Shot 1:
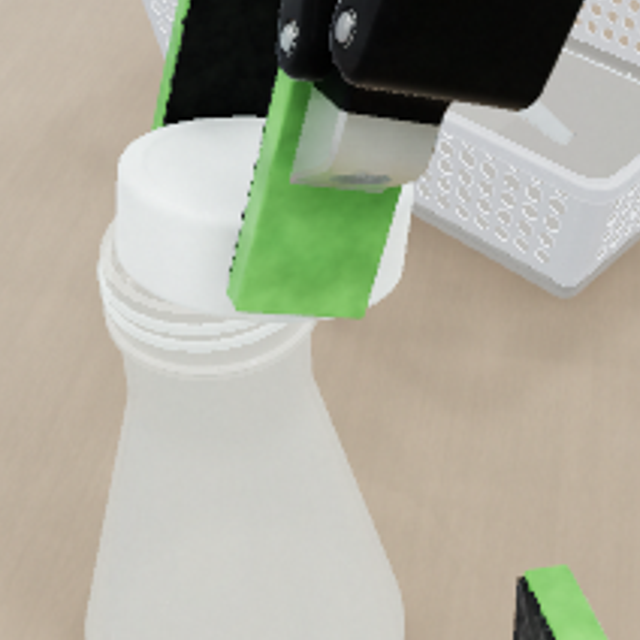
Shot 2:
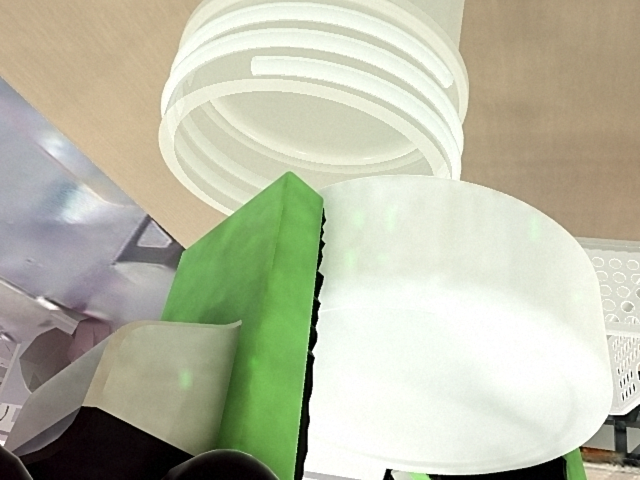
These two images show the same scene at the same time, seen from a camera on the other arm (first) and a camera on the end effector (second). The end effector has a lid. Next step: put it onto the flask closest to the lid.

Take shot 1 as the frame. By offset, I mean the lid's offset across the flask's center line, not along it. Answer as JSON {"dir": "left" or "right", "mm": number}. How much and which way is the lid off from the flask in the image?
{"dir": "right", "mm": 10.2}
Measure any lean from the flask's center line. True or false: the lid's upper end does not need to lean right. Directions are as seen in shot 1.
true
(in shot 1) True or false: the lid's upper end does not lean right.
false
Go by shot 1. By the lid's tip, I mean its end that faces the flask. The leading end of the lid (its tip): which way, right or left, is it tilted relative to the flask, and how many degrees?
Left, 7.9°
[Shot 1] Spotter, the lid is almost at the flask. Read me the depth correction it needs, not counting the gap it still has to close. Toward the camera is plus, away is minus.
-20.8 mm
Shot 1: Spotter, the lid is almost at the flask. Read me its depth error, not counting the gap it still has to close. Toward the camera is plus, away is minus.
+20.8 mm
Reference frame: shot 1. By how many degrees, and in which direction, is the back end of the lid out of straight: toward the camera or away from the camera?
12.8°, away from the camera
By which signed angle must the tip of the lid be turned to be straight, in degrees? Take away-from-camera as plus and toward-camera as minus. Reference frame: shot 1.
+12.8°
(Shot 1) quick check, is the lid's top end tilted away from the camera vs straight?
yes
